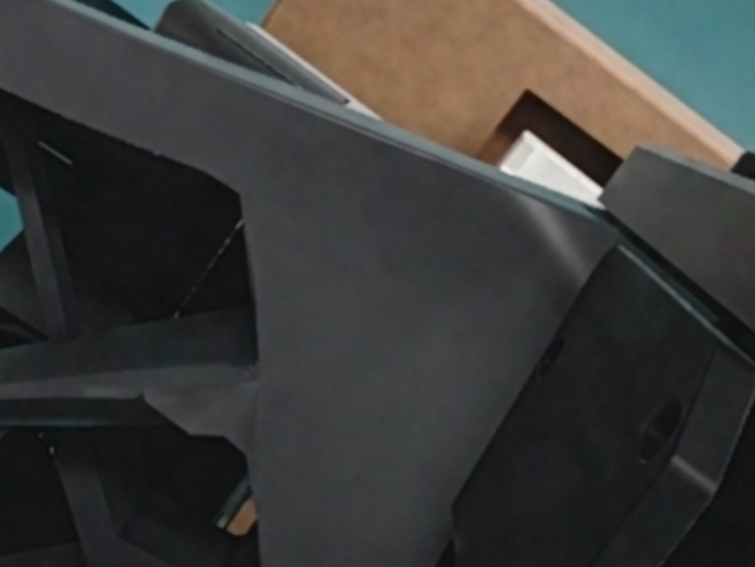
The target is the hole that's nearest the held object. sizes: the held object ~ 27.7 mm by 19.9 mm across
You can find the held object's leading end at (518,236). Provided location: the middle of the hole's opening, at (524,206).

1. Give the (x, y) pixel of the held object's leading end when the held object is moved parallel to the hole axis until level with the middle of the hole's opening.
(521,223)
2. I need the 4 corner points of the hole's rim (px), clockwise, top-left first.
(523,84), (642,173), (526,318), (410,238)
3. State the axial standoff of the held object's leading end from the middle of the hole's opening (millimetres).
6
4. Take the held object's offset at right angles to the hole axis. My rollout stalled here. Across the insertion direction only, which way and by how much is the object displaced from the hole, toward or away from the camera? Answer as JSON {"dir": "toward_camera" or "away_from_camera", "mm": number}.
{"dir": "away_from_camera", "mm": 3}
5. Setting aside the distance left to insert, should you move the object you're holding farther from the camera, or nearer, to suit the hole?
Nearer
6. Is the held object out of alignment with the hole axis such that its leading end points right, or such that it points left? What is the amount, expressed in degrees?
1° left
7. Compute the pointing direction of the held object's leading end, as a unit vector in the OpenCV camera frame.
[0.03, -0.40, 0.92]
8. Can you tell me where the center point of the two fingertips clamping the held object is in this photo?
(427,364)
